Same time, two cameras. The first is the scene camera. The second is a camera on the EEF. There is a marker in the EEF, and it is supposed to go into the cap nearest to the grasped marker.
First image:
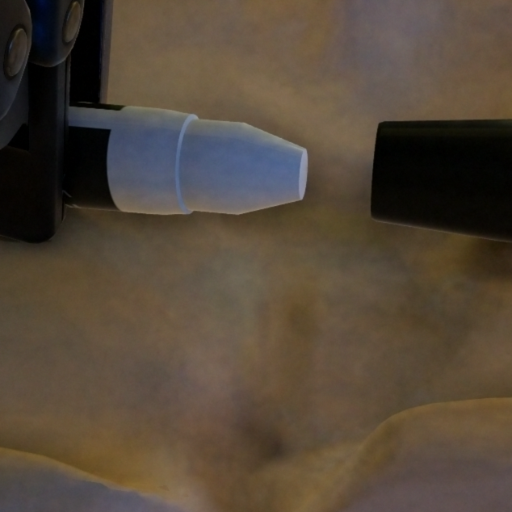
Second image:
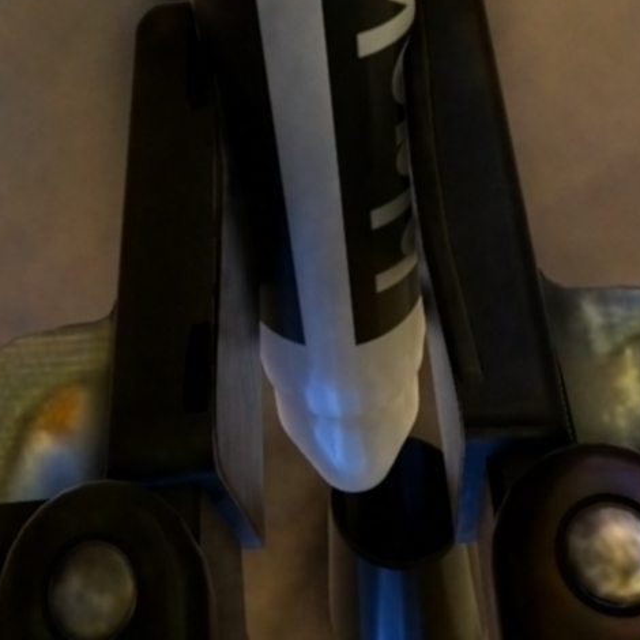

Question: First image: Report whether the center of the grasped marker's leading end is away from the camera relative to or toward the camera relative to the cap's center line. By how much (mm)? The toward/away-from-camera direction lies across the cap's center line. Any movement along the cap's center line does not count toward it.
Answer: 4.7 mm toward
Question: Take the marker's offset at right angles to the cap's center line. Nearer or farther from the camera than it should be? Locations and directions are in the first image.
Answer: nearer
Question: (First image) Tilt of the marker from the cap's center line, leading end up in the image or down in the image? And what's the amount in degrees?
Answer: 1° down
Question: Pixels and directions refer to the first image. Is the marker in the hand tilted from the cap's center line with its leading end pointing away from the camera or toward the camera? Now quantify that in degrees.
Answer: 0°
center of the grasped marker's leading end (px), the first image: (303, 174)
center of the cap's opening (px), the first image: (375, 171)
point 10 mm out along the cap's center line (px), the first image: (314, 166)
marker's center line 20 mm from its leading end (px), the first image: (179, 163)
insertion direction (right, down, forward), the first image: [0.99, 0.09, -0.10]
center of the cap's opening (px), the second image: (398, 496)
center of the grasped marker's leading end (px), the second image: (353, 456)
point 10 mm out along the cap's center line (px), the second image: (394, 442)
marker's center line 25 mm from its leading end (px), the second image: (336, 298)
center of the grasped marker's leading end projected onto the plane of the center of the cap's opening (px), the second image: (360, 516)
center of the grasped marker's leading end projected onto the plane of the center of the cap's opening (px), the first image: (373, 179)
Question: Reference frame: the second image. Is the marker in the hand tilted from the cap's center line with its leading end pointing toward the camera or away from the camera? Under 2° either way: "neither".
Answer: neither
